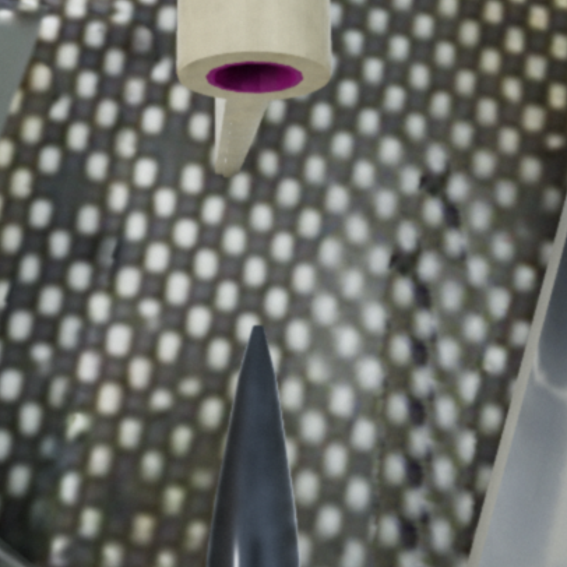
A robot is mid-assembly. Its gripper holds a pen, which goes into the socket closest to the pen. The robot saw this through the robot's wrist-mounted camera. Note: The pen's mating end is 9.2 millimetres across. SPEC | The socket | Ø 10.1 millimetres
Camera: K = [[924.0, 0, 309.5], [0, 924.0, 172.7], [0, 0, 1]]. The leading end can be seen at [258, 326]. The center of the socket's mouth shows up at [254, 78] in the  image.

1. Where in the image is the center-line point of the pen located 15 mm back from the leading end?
[255, 476]
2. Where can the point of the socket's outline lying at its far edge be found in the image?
[254, 91]
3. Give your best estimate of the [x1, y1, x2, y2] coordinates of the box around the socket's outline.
[211, 63, 296, 91]
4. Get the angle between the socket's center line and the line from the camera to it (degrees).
71.2
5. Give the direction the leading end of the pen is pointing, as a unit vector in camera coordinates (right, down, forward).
[0.00, -0.95, 0.32]
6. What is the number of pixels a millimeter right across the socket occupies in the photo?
8.4
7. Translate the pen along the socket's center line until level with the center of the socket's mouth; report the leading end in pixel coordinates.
[255, 60]
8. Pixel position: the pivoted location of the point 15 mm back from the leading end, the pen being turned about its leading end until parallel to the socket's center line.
[259, 475]
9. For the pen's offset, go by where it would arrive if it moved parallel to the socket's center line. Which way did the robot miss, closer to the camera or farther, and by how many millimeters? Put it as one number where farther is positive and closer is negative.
-6.3 mm
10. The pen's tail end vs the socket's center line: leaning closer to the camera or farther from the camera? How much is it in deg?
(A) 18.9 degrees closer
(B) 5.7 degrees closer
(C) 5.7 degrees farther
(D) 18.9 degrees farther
B
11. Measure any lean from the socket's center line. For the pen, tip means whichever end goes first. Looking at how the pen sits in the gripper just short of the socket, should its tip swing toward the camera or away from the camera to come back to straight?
Its tip should swing 5.7° toward the camera.
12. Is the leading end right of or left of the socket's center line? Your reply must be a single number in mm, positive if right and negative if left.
0.1
